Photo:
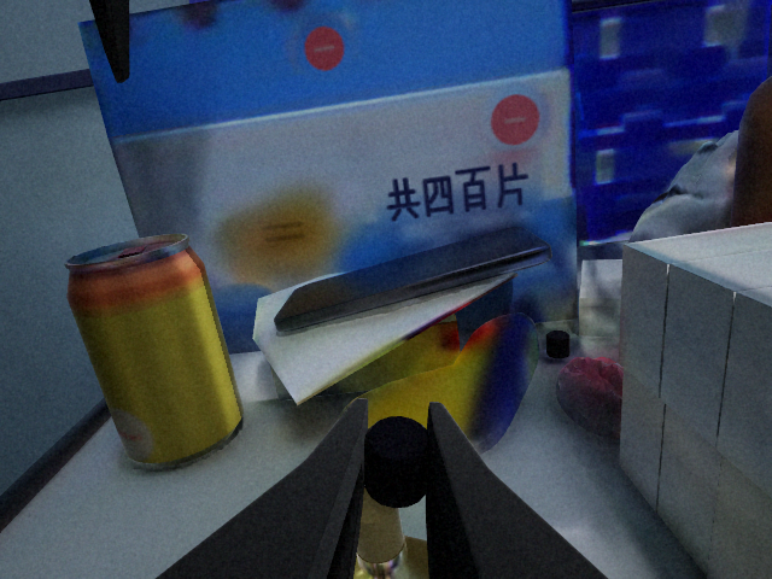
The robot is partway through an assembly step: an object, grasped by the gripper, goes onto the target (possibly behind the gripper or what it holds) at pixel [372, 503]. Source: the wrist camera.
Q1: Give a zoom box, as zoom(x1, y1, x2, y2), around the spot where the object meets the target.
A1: zoom(300, 400, 470, 570)
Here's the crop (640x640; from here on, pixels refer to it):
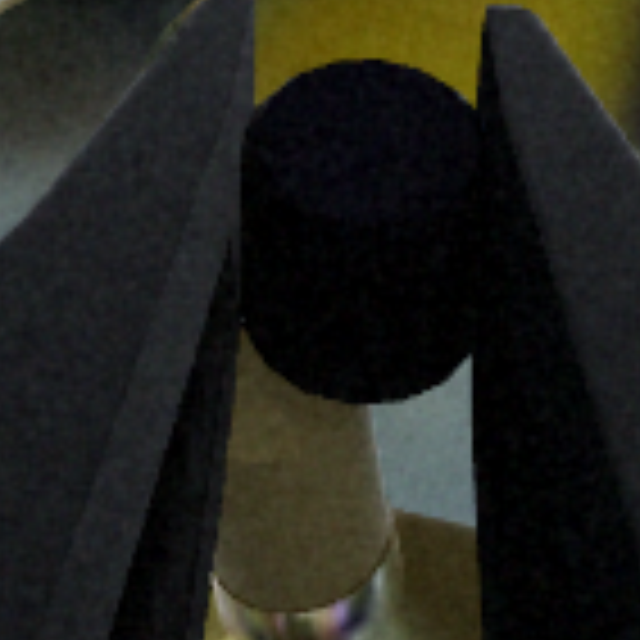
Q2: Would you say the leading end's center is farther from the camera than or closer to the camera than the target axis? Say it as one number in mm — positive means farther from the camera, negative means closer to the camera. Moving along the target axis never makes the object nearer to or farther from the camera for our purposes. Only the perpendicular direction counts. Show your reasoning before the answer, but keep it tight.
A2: Leading end at x=361, y=306, target at x=272, y=387
Gap along the axis ≈ 2.6 mm
Pushed straight on, it lands at x=367, y=339
Its miss has a component of 26.6 px farther from the camera
Scale that way ≈ 11.75 px/mm
Offset = 26.6 / 11.75 = 2.3 mm
=> 2.3
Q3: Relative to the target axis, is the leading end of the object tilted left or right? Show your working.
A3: Leading end at x=361, y=306
10 mm back along its center line: x=367, y=186
If it were straight, that would be at x=339, y=171
The difference has a component of 24.0 px right
At about 16.74 px/mm, that's 24.0 / 16.74 = 1.4 mm
Its top leans asin(1.4 / 10) = 8° that way, so its leading end points left
=> Left
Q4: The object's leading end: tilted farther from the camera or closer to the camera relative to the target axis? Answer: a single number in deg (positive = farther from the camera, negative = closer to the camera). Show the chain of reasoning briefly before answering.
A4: If it were straight, the object would be seen about 50° from end-on
It's seen about 41° from end-on
Its top leans 50 - 41 = 9° closer to the camera, so its leading end points farther from the camera
=> 9
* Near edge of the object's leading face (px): x=380, y=411
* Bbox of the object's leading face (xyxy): [240, 213, 484, 411]
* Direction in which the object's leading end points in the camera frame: [-0.02, 0.89, 0.45]
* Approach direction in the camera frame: [0.14, 0.94, 0.32]
